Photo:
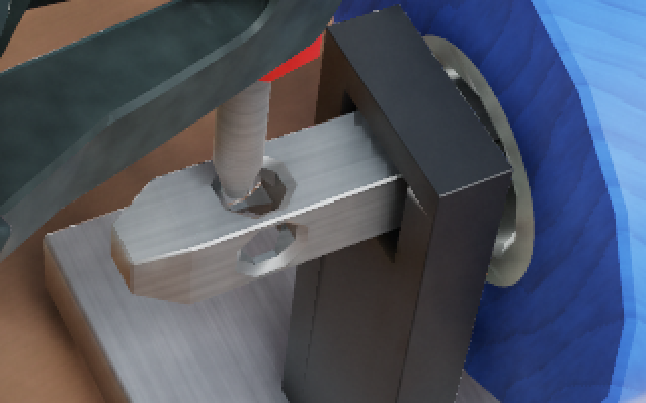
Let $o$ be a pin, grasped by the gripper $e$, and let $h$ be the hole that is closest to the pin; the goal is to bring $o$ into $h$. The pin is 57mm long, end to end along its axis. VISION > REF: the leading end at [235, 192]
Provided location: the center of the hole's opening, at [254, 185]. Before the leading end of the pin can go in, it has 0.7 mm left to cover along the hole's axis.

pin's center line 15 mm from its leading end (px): [242, 106]
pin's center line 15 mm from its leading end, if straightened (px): [242, 107]
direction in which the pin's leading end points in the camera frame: [-0.19, 0.65, 0.74]
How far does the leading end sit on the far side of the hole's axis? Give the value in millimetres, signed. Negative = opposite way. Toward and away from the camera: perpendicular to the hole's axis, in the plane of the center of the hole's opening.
-1.7
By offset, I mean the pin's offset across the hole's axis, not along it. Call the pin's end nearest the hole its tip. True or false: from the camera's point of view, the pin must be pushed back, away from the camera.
True
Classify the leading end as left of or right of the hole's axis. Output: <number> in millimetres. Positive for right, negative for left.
-2.0
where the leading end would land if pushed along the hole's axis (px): [235, 195]
